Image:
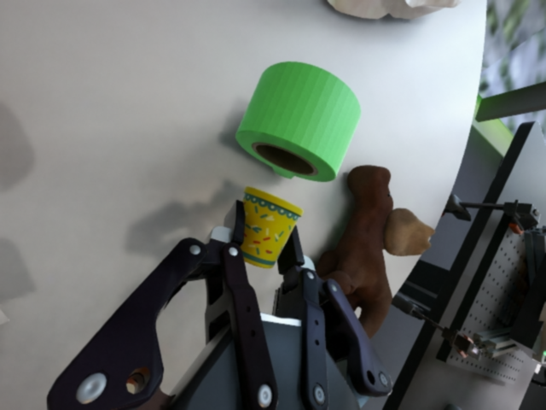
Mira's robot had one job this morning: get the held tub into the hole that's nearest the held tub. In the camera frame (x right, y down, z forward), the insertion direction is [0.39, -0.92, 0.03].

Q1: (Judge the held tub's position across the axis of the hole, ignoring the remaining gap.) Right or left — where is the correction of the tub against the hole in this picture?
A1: Left

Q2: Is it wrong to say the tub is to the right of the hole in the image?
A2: No

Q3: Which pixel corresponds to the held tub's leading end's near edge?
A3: (276, 196)

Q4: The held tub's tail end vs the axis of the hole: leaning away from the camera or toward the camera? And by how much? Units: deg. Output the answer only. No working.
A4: toward, 1 deg

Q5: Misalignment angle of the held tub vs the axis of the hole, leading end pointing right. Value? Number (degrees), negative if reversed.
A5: 0

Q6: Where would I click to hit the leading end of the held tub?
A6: (274, 198)

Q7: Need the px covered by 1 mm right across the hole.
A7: 1.3

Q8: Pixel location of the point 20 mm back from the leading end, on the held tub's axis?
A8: (264, 223)

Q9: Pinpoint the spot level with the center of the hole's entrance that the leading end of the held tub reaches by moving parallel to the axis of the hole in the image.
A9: (290, 161)

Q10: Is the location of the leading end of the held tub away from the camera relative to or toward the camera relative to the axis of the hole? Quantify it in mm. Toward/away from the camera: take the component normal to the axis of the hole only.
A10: Hard to tell from this view: probably between 13 mm toward and 0 mm. I'd look again from closer, or from another side.

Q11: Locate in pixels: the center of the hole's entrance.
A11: (284, 160)

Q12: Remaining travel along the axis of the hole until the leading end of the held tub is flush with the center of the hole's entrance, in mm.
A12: 31 mm

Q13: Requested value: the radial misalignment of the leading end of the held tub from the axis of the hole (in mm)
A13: 7 mm
